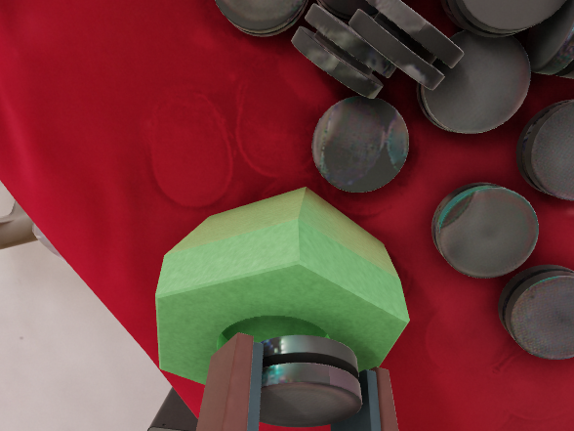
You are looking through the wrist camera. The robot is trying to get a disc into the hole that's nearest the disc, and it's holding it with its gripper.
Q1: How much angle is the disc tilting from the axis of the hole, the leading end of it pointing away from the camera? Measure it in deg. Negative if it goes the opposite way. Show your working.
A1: Leading end at (298,362)
10 mm back along its center line: (299,396)
If it were straight, that would be at (299,396)
The difference has a component of 0.9 px away from the camera
At about 1.63 px/mm, that's 0.9 / 1.63 = 0.6 mm
Its rear end leans asin(0.6 / 10) = 3° that way, so its leading end points toward the camera
So: -3

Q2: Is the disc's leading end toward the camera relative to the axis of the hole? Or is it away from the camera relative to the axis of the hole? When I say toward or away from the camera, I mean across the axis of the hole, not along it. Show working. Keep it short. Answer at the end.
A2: Leading end at (298,362), hole at (274,348)
Gap along the axis ≈ 8.1 mm
Pushed straight in, it lands at (297,337)
Its miss has a component of 10.4 px toward the camera
Scale that way ≈ 1.74 px/mm
Offset = 10.4 / 1.74 = 6.0 mm
So: toward

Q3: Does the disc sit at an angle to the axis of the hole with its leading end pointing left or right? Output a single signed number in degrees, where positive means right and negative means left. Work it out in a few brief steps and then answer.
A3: Leading end at (298,362)
10 mm back along its center line: (299,396)
If it were straight, that would be at (299,396)
The difference has a component of 0.1 px right
At about 3.7 px/mm, that's 0.1 / 3.7 = 0.0 mm
Its rear end leans asin(0.0 / 10) = 0° that way
So: 0

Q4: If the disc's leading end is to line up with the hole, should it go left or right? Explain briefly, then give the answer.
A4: Leading end at (298,362), hole at (274,348)
Gap along the axis ≈ 8.1 mm
Pushed straight in, it lands at (297,337)
Its miss has a component of 23.4 px right
Scale that way ≈ 3.31 px/mm
Offset = 23.4 / 3.31 = 7.1 mm
So: left
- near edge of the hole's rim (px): (272,315)
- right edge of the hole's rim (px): (331,348)
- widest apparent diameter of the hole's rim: 115 px
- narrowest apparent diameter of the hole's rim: 60 px
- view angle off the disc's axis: 65°
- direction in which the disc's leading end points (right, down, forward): [0.02, -0.76, 0.65]
